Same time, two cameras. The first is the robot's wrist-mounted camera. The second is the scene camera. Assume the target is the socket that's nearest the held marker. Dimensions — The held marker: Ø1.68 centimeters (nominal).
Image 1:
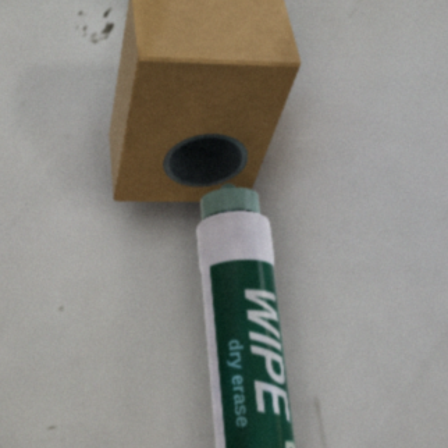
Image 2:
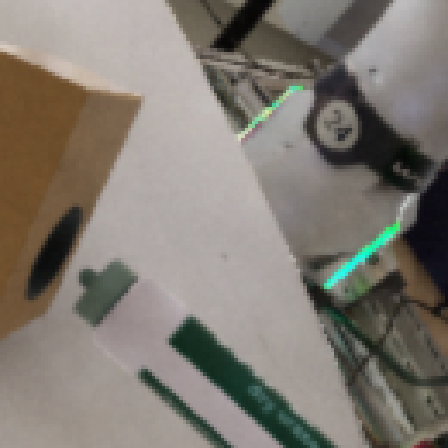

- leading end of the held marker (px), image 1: [227, 183]
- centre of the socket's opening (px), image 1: [205, 161]
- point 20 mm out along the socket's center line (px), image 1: [216, 232]
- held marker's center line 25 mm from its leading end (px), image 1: [238, 286]
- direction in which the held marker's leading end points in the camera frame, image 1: [-0.06, -0.91, 0.42]
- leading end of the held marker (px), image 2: [80, 271]
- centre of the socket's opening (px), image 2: [54, 253]
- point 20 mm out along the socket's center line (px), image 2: [147, 305]
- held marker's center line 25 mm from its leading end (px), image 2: [178, 357]
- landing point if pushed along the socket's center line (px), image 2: [59, 260]
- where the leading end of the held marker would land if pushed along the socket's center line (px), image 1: [224, 167]
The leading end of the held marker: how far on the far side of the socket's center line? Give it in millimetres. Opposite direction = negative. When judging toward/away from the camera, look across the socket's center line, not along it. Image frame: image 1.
+3.7
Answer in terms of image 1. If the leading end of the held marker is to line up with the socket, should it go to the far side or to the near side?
near side
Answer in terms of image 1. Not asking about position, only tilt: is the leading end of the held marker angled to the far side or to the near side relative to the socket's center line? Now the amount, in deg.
near side, 12°
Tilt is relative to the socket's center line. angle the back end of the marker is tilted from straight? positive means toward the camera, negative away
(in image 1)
-12°
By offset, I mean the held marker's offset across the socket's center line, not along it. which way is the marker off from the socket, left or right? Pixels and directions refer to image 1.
right
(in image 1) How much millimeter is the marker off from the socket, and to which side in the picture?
4.2 mm to the right
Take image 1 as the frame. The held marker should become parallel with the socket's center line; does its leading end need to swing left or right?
left
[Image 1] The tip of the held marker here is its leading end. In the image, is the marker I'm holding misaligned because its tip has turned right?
Yes
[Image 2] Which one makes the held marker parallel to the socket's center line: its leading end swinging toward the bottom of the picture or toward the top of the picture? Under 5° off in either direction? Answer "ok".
down
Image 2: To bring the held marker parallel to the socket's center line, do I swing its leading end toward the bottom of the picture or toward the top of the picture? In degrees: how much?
down, 12°
